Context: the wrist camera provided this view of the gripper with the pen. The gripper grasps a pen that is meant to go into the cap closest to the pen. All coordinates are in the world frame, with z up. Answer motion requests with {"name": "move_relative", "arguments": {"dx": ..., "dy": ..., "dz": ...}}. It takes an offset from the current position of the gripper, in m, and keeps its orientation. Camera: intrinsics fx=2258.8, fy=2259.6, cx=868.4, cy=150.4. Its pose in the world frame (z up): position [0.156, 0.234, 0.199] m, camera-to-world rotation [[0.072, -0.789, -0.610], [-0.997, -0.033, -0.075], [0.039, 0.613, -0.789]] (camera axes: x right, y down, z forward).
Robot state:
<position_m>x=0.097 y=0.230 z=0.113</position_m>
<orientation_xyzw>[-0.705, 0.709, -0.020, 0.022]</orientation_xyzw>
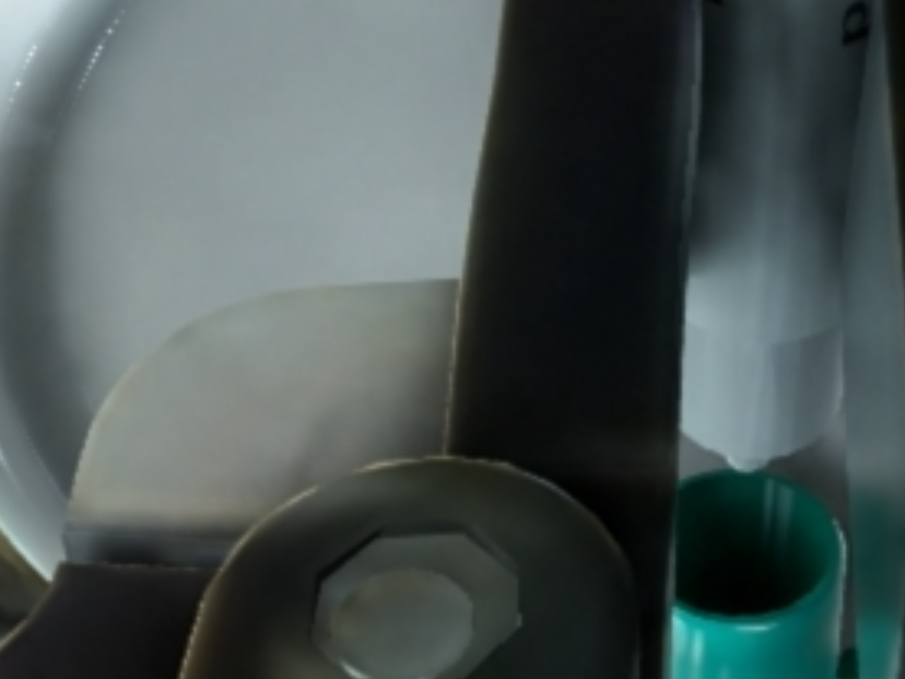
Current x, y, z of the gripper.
x=0.097 y=0.230 z=0.113
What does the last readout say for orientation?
[-0.705, 0.709, -0.020, 0.022]
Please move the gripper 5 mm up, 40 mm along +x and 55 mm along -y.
{"name": "move_relative", "arguments": {"dx": 0.040, "dy": -0.055, "dz": 0.005}}
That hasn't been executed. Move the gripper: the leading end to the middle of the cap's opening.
{"name": "move_relative", "arguments": {"dx": -0.007, "dy": 0.000, "dz": 0.000}}
